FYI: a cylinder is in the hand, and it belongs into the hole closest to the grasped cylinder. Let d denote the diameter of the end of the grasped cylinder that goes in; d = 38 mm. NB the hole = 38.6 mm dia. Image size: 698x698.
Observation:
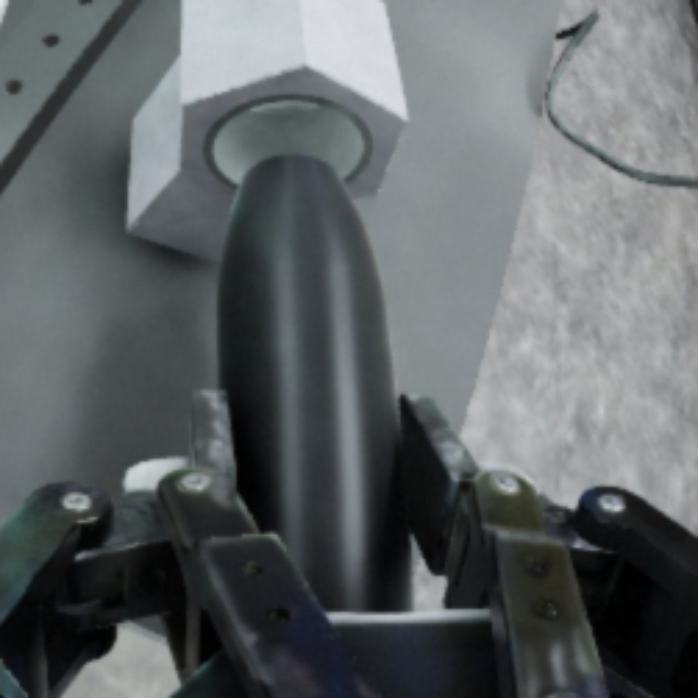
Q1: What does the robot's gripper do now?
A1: It's lined up and straight, so guide it straight in.
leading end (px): (289, 181)
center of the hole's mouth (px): (288, 151)
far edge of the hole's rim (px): (291, 194)
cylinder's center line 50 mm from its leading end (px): (305, 360)
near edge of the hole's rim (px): (284, 101)
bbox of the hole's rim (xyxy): [213, 101, 363, 194]
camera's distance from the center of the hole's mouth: 21.0 cm
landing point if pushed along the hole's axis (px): (287, 150)
